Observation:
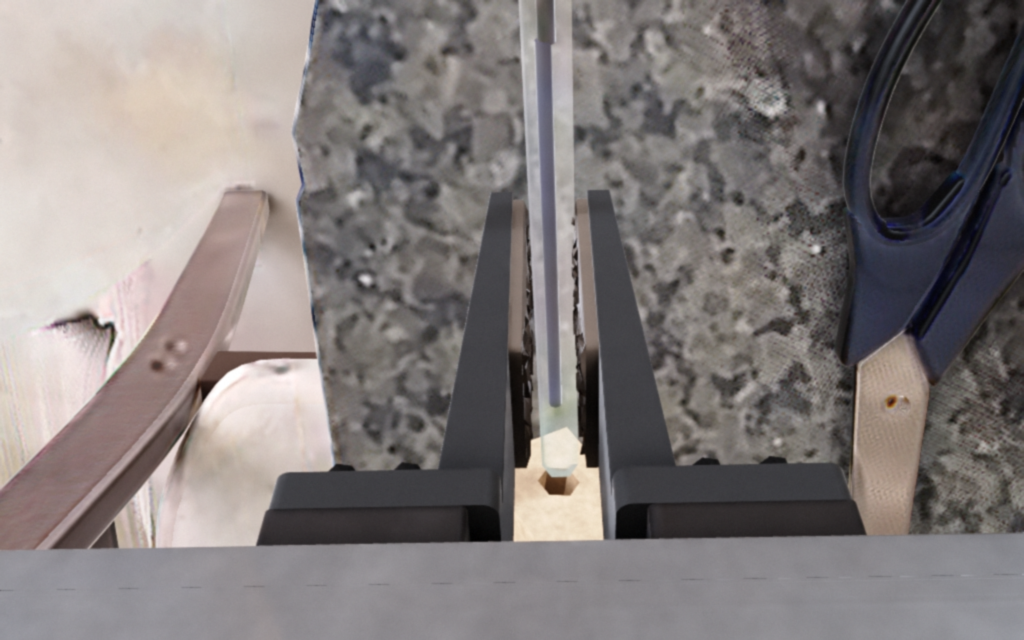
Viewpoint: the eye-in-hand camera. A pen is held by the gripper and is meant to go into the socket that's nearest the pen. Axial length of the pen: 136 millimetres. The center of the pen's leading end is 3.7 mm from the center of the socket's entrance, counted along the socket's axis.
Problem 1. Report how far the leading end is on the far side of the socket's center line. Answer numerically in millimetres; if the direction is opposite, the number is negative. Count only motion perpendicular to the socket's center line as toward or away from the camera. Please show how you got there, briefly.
Leading end at (560, 465), socket at (558, 481)
Gap along the axis ≈ 3.7 mm
Pushed straight in, it lands at (558, 476)
Its miss has a component of 4.9 px away from the camera
Scale that way ≈ 3.3 px/mm
Offset = 4.9 / 3.3 = 1.5 mm
Answer: 1.5

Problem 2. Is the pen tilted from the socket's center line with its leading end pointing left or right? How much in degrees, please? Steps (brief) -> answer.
Leading end at (560, 465)
50 mm back along its center line: (554, 295)
If it were straight, that would be at (586, 285)
The difference has a component of 30.0 px left
At about 5.24 px/mm, that's 30.0 / 5.24 = 5.7 mm
Its back end leans asin(5.7 / 50) = 7° that way, so its leading end points right
Answer: Right, 7°

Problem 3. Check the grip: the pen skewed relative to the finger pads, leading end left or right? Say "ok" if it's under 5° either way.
ok

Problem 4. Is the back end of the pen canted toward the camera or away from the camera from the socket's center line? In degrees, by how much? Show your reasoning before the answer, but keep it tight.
Leading end at (560, 465)
50 mm back along its center line: (554, 295)
If it were straight, that would be at (586, 285)
The difference has a component of 12.5 px toward the camera
At about 3.14 px/mm, that's 12.5 / 3.14 = 4.0 mm
Its back end leans asin(4.0 / 50) = 5° that way, so its leading end points away from the camera
Answer: Toward, 5°

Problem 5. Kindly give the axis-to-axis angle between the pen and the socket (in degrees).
8°
